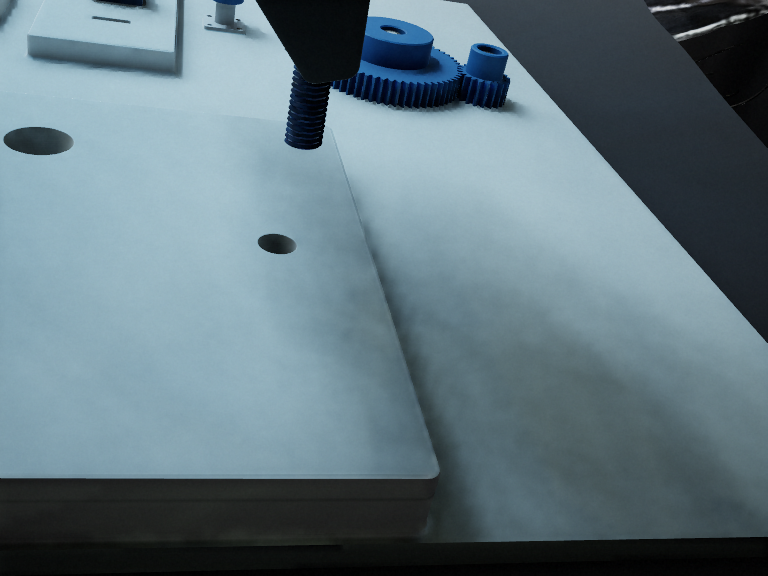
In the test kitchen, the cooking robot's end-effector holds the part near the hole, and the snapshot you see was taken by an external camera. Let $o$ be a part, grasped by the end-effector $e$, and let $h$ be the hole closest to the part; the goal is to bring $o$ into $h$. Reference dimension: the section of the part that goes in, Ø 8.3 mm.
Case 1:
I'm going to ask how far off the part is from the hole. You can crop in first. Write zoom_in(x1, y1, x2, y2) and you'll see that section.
zoom_in(160, 30, 390, 260)
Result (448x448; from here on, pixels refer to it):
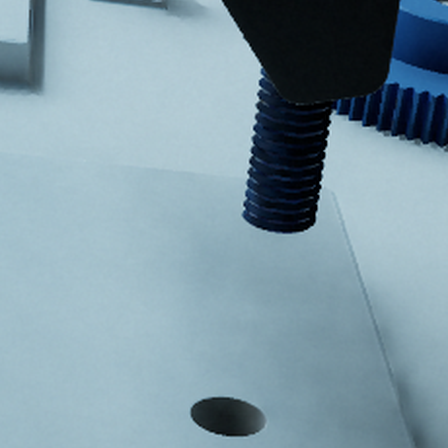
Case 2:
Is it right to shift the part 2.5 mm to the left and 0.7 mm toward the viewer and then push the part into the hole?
Yes. It's already straight, so go ahead.
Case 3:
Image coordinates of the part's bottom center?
(279,218)
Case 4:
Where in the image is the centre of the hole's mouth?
(228,415)
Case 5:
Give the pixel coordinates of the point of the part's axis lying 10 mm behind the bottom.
(290,135)
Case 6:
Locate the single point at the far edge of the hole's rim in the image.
(231,397)
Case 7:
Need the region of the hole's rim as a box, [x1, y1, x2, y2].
[191, 396, 265, 435]
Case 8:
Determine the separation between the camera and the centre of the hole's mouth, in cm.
20.4 cm
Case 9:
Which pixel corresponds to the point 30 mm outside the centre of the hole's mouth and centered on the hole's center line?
(261,185)
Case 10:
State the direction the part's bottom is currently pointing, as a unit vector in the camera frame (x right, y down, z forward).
[-0.18, 0.83, 0.53]
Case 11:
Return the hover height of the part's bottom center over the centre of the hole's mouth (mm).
26.1
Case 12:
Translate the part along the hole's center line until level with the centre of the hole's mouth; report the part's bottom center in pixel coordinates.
(249,415)
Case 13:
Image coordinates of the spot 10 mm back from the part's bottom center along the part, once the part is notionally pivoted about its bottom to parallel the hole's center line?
(291,135)
